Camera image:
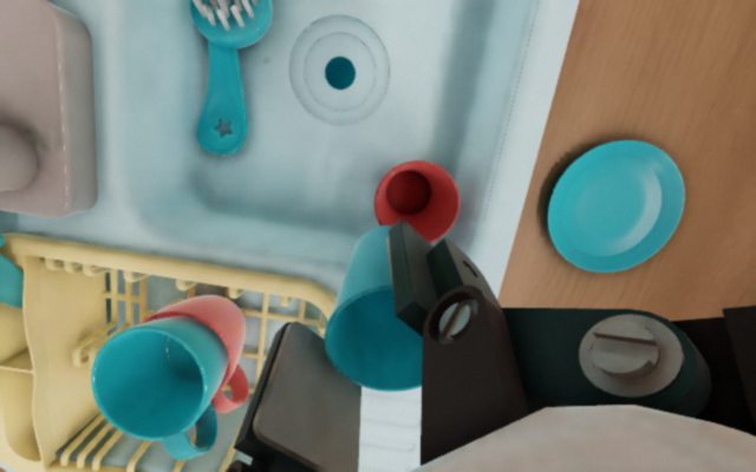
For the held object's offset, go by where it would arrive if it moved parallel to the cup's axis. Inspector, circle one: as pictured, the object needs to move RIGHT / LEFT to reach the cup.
Right
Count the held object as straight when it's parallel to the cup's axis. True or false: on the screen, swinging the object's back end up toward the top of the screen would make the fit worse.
False
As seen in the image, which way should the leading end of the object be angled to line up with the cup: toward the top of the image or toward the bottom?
bottom
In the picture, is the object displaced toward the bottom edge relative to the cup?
Yes
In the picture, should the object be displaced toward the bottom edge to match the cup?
No
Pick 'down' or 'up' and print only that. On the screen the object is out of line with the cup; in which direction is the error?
down
